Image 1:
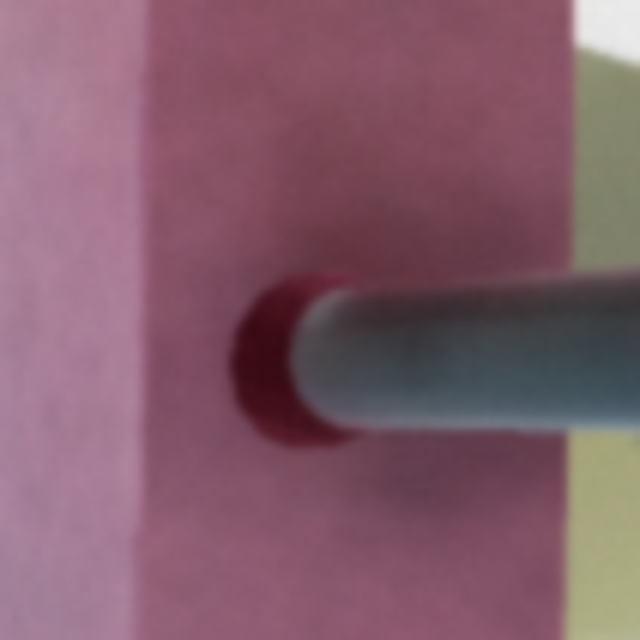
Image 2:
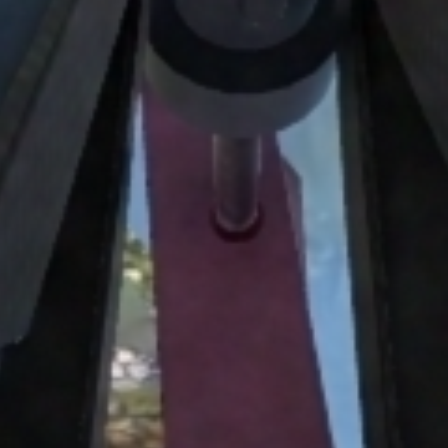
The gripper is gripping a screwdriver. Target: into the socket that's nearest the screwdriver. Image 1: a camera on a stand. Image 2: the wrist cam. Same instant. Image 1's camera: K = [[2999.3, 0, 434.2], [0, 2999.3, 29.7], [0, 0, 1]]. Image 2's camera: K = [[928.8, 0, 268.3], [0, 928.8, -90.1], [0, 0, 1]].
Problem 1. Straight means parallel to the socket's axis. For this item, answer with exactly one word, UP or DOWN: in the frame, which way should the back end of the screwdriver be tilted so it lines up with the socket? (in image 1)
DOWN

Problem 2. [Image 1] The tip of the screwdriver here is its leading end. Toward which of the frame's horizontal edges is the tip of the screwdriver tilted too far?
Toward the bottom edge

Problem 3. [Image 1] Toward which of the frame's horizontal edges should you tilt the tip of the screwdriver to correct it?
Toward the top edge

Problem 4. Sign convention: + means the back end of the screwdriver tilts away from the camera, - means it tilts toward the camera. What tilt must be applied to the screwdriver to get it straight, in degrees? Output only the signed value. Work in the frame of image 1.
+3

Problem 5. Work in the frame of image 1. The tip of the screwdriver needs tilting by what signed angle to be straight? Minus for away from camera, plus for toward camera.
+3°

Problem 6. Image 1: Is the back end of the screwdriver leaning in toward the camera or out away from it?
toward
